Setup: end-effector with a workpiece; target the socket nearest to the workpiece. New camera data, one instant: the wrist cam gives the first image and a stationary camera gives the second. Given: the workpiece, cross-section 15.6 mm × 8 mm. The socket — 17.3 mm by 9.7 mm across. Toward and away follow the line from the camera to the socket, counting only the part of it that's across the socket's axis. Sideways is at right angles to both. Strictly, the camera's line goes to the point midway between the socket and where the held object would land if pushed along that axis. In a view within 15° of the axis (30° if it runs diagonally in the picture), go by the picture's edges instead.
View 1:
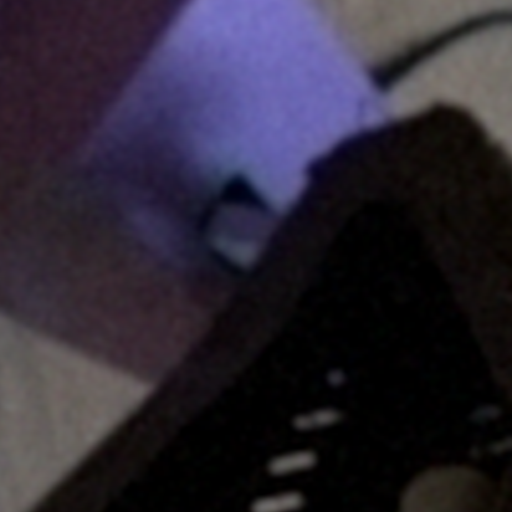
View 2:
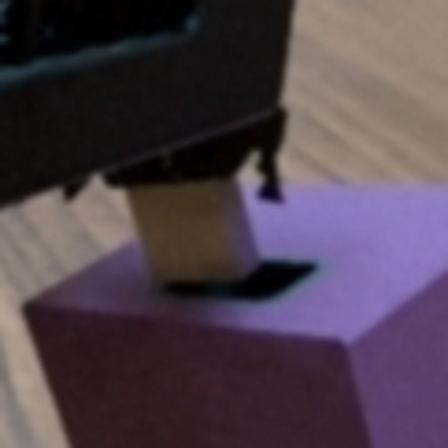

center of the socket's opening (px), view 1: x=256, y=244
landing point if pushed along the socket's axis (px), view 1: x=235, y=243

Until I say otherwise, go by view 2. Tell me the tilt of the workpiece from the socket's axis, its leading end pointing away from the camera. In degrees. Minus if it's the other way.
0
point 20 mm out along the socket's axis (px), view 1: x=392, y=262
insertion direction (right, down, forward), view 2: [0.25, 0.91, 0.35]
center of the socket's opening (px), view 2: x=238, y=278
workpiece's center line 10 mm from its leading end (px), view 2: x=180, y=185
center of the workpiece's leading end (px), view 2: x=206, y=272

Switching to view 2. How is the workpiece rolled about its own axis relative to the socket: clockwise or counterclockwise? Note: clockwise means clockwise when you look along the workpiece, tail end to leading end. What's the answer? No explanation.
counterclockwise

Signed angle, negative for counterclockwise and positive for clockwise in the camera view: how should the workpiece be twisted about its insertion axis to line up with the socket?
11°
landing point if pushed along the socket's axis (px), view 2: x=209, y=284
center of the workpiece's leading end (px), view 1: x=244, y=244
